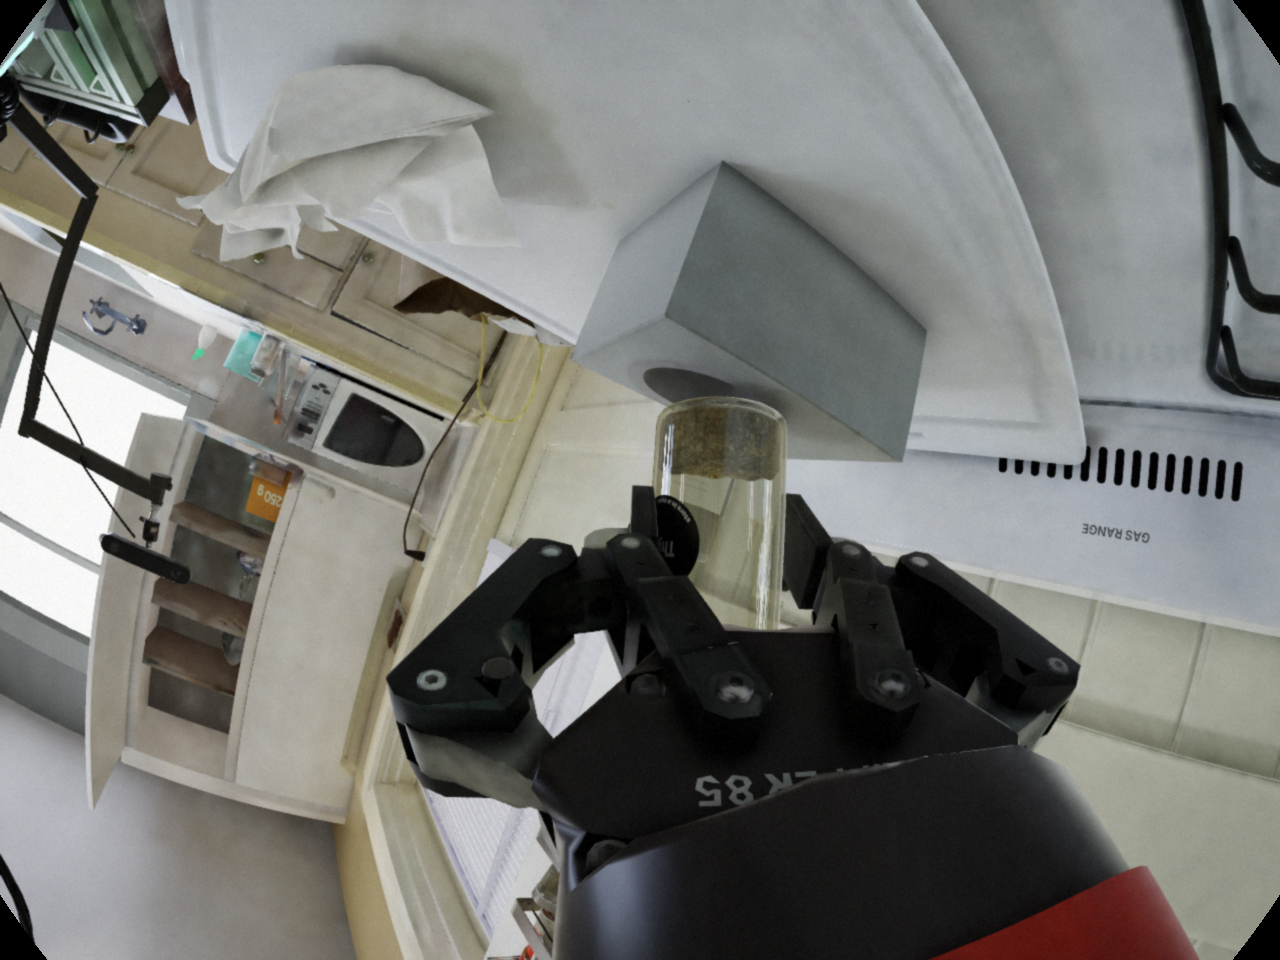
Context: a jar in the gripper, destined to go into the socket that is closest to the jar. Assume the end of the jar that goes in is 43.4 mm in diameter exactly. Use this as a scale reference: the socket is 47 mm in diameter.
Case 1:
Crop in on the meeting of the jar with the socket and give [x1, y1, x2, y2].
[470, 280, 900, 710]
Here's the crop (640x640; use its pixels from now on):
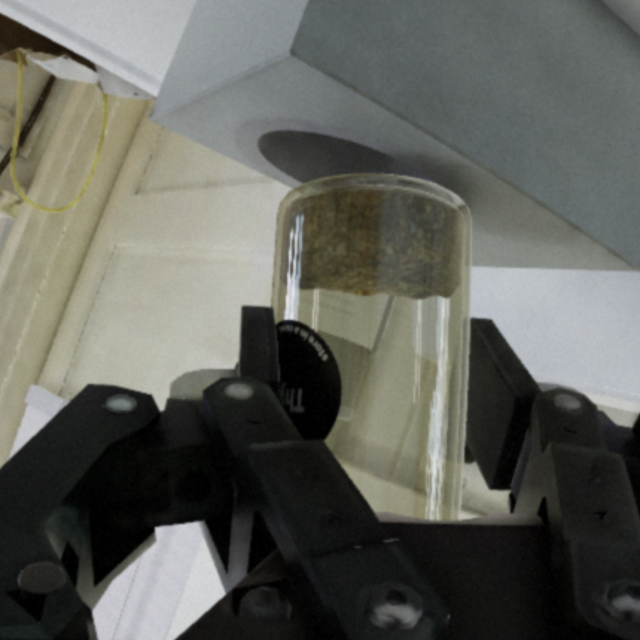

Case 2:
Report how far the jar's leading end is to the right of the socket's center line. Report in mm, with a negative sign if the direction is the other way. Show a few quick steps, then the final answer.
Leading end at (375, 198), socket at (350, 174)
Gap along the axis ≈ 6.5 mm
Pushed straight in, it lands at (383, 172)
Its miss has a component of 30.7 px to the right
Scale that way ≈ 4.32 px/mm
Offset = 30.7 / 4.32 = 7.1 mm
Final answer: 7.1

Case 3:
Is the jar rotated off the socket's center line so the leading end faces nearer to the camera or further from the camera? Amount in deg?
2 degrees further

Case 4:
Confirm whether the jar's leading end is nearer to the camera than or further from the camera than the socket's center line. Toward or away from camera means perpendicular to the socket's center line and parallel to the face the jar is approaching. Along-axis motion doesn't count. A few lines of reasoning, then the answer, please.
Leading end at (375, 198), socket at (350, 174)
Gap along the axis ≈ 6.5 mm
Pushed straight in, it lands at (383, 172)
Its miss has a component of 12.9 px nearer to the camera
Scale that way ≈ 1.29 px/mm
Offset = 12.9 / 1.29 = 10.0 mm
Final answer: Nearer
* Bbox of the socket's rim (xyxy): [257, 130, 445, 213]
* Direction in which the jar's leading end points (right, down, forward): [0.07, -0.98, 0.16]
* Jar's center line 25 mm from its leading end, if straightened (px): (340, 304)
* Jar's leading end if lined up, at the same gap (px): (342, 199)
